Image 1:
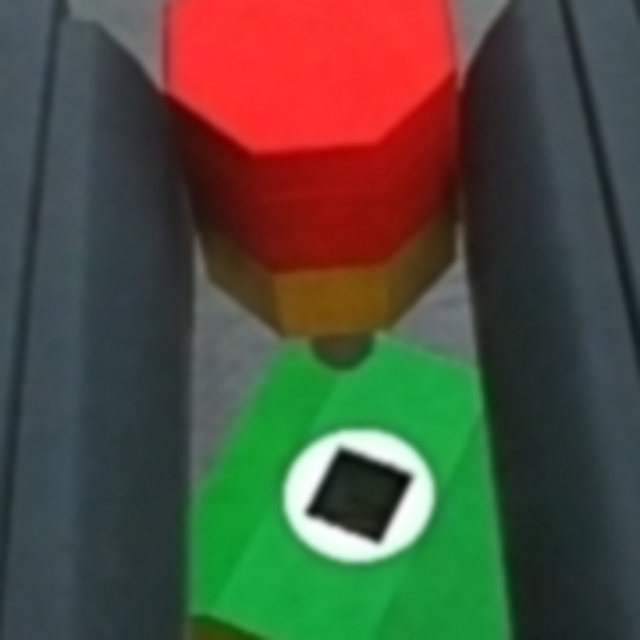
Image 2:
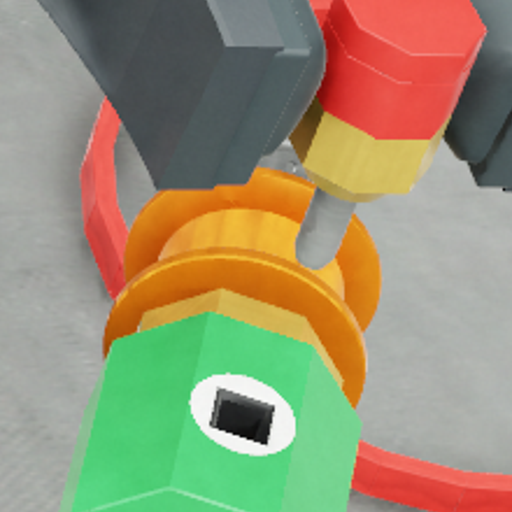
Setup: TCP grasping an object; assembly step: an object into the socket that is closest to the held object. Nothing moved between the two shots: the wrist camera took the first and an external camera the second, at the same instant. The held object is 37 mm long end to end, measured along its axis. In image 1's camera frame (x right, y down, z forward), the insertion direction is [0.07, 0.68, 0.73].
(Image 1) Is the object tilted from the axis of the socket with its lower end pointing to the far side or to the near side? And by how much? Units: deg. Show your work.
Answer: If it were straight, the object would be seen about 32° from end-on
It's seen about 28° from end-on
Its rear end leans 32 - 28 = 4° to the near side, so its lower end points to the far side
Final answer: Far side, 4°
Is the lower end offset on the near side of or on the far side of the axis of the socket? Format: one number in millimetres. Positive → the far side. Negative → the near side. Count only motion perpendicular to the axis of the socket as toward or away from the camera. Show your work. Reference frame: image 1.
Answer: Image 1: lower end at (343, 351), socket at (359, 494)
Image 2: lower end at (309, 261), socket at (242, 414)
Let g be the gap along the axis, d the offset away from image 1's camera, and s the offset to the right in image 1
s ≈ -0.3 mm
In image 1 it looks 10.7 mm out along the axis: 0.45 g + 0.89 d = 10.7
In image 2 it looks 19.1 mm out along the axis: 0.75 g - 0.54 d - 0.4 s = 19.1
Solving: g = 24.9 mm, d = -0.6 mm
Final answer: -0.6
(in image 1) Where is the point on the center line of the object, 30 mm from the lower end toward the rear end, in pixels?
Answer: (316, 108)
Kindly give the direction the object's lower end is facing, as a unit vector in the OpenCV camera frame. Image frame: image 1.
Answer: [0.08, 0.63, 0.77]
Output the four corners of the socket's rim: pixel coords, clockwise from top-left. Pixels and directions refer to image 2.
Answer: (220, 386), (273, 405), (265, 442), (211, 424)
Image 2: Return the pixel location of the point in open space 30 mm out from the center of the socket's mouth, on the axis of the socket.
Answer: (323, 234)
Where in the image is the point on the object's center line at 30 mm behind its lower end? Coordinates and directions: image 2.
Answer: (392, 57)
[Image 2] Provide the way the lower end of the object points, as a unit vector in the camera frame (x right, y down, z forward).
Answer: [-0.27, 0.71, 0.65]
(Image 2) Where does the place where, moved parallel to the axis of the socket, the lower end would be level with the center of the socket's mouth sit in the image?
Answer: (243, 409)
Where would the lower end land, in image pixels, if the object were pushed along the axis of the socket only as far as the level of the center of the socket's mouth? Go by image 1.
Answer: (356, 502)
